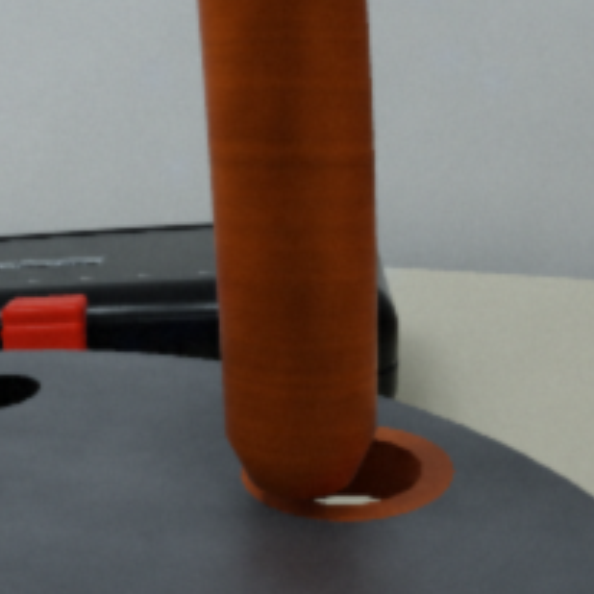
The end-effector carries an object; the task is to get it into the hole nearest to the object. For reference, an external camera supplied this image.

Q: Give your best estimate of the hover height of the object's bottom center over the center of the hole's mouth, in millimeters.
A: 1.4 mm
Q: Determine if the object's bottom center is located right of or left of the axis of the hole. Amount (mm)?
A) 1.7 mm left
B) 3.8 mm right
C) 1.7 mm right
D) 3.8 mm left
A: D
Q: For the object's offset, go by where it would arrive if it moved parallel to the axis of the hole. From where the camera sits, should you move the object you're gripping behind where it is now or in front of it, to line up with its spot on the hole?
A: Behind
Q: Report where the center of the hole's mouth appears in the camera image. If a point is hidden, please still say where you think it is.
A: (347, 468)
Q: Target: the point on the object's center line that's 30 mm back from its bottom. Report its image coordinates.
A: (288, 91)
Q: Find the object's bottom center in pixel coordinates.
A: (301, 473)
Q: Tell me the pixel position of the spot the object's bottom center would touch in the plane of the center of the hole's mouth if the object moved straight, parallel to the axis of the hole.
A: (301, 488)
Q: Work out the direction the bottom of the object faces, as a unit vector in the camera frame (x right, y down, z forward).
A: [0.09, 0.94, 0.34]
